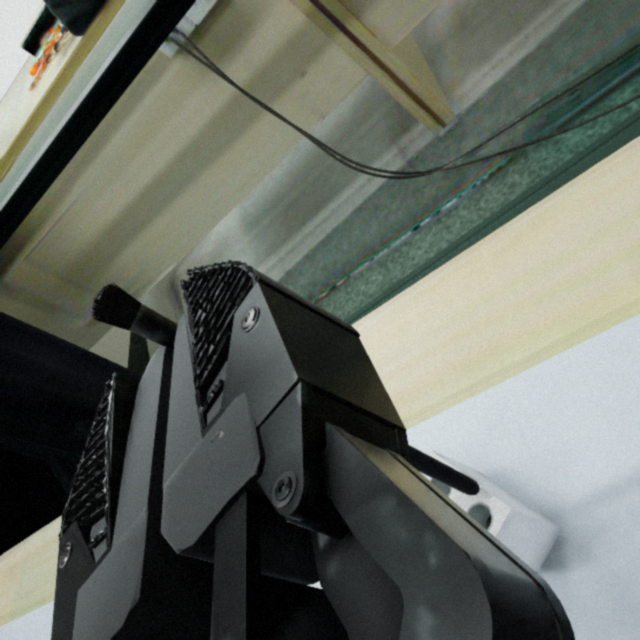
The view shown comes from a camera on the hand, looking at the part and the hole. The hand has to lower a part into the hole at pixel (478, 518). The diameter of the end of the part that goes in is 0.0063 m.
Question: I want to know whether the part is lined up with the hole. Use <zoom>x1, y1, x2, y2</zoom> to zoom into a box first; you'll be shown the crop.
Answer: <zoom>400, 420, 550, 570</zoom>
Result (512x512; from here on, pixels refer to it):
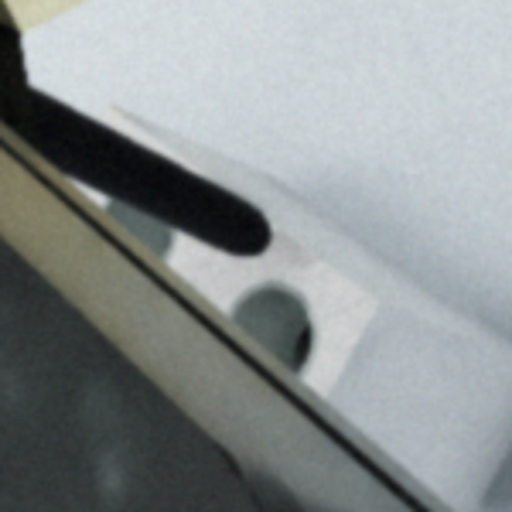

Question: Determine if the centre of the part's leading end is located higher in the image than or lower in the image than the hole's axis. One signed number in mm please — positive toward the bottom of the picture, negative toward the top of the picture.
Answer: -9

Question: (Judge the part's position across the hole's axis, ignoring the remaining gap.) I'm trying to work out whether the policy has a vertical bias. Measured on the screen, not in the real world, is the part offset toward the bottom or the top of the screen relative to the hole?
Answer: Top

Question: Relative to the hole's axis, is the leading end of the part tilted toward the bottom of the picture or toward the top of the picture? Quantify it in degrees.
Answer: Down, 4 degrees

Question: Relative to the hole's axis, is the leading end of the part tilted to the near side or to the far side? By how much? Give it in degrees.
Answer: Near side, 9 degrees

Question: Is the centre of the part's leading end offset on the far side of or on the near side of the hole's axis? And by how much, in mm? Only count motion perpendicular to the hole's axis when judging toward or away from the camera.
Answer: Far side, 3 mm
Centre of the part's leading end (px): [263, 240]
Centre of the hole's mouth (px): [269, 337]
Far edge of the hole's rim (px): [231, 321]
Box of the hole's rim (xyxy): [228, 288, 312, 387]
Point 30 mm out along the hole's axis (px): [98, 274]
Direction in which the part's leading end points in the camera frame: [0.77, 0.46, 0.44]
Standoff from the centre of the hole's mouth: 3 mm
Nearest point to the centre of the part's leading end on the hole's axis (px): [255, 332]
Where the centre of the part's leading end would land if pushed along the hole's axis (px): [277, 246]
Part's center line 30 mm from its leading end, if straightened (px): [93, 169]
